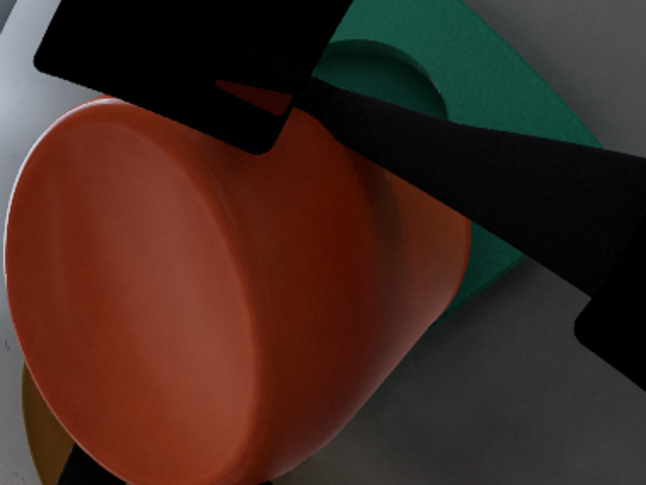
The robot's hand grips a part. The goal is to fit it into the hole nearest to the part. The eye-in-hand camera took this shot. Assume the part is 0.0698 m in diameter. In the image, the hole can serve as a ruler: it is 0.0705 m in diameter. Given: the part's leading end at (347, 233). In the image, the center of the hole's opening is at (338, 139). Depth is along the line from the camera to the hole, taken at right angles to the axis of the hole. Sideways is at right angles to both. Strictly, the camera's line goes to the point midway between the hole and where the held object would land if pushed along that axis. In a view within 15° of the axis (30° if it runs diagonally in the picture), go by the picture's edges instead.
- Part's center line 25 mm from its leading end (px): (311, 245)
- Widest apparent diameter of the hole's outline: 218 px
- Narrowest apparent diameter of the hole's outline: 197 px
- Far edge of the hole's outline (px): (255, 108)
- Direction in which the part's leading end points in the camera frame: [0.33, -0.10, 0.94]
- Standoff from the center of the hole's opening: 8.0 mm
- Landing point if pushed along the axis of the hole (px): (356, 234)
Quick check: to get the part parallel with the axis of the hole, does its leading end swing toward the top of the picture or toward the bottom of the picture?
Down
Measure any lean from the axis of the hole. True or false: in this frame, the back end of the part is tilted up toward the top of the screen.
False
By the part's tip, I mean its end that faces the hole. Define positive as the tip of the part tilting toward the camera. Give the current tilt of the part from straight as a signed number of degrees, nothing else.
-5
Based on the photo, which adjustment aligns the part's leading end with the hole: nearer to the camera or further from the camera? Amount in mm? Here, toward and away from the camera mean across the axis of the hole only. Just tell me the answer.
Further, 18.3 mm
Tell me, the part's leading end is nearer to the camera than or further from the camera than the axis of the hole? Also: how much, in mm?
Nearer, 18.3 mm
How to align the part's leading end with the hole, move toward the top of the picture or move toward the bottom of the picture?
Up
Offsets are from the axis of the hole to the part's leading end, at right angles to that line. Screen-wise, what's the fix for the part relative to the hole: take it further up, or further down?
Take it further up on the screen.
